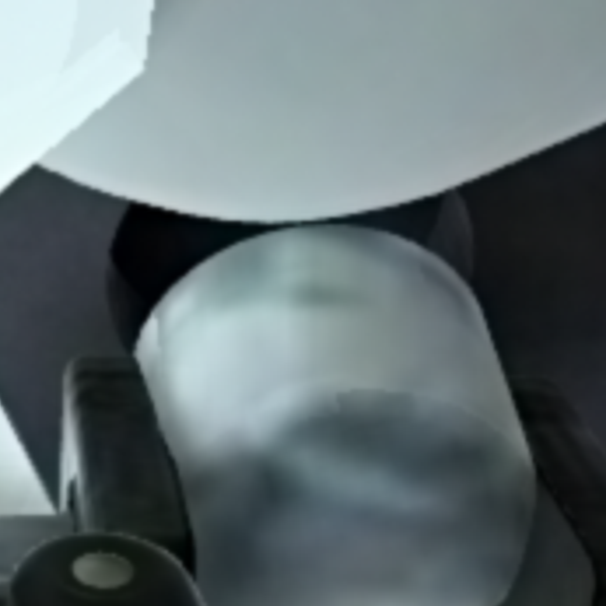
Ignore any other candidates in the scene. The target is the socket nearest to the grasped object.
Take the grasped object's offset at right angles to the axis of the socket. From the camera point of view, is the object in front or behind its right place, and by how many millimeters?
Behind, 1.9 mm
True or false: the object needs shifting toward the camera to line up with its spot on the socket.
True
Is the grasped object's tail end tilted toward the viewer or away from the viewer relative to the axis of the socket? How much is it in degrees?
1.4 deg away
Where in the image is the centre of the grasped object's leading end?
[307, 373]
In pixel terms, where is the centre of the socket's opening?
[288, 275]
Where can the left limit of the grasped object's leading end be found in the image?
[134, 411]
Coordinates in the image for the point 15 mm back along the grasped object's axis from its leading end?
[332, 487]
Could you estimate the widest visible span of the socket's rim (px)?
372
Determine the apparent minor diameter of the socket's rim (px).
300
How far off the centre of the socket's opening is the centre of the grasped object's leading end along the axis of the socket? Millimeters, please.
12.5 mm
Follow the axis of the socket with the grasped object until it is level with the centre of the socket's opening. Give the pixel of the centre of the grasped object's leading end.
[289, 292]
